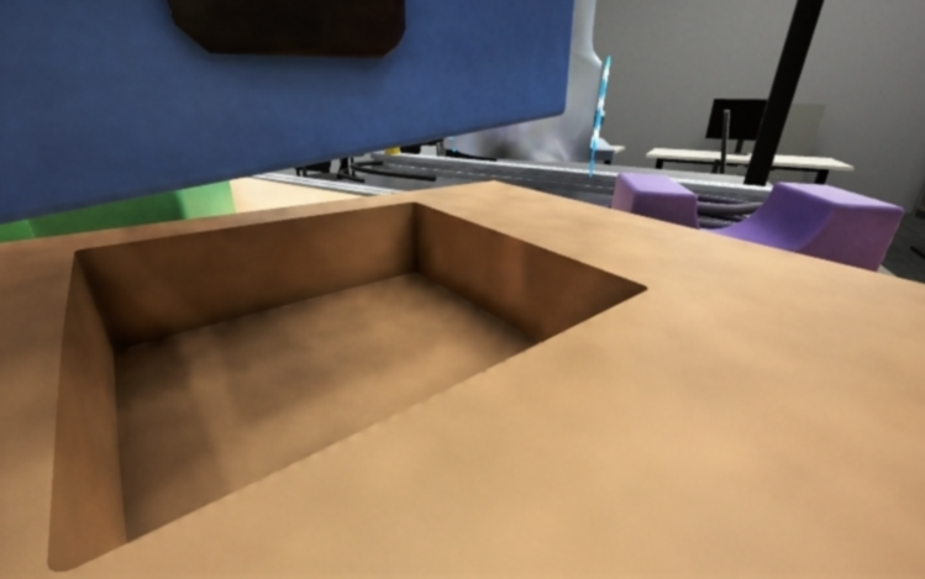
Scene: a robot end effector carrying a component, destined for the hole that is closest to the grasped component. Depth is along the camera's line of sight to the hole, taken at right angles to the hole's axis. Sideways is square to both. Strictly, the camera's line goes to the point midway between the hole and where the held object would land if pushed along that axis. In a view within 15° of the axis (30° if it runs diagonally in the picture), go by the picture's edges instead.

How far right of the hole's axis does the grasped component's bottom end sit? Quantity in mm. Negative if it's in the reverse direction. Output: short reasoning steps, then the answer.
Leading end at [269, 116], hole at [349, 268]
Gap along the axis ≈ 24.9 mm
Pushed straight in, it lands at [289, 246]
Its miss has a component of 55.8 px left
Scale that way ≈ 5.48 px/mm
Offset = 55.8 / 5.48 = 10.2 mm
Answer: -10.2

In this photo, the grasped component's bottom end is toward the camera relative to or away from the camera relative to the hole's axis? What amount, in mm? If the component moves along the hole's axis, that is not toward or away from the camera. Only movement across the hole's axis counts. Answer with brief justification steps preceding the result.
Leading end at [269, 116], hole at [349, 268]
Gap along the axis ≈ 24.9 mm
Pushed straight in, it lands at [289, 246]
Its miss has a component of 26.6 px away from the camera
Scale that way ≈ 1.76 px/mm
Offset = 26.6 / 1.76 = 15.1 mm
Answer: Away, 15.1 mm

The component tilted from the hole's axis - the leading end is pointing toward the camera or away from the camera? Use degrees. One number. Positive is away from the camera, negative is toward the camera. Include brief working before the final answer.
If it were straight, the component would be seen about 87° from end-on
It's seen about 82° from end-on
Its back end leans 87 - 82 = 5° toward the camera, so its leading end points away from the camera
Answer: 5

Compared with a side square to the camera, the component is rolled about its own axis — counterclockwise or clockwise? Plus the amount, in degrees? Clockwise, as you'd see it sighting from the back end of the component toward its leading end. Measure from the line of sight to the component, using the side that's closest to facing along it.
Counterclockwise, 12°

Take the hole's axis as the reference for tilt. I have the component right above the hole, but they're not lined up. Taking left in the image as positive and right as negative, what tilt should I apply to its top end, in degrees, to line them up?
-6°

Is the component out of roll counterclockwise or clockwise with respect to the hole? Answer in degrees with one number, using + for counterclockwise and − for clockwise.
-3

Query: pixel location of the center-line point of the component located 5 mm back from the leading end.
[261, 86]

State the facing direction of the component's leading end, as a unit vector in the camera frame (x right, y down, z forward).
[0.03, 0.85, 0.53]

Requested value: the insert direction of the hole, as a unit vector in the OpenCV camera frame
[-0.03, 0.91, 0.41]

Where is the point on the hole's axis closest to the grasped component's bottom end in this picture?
[334, 122]
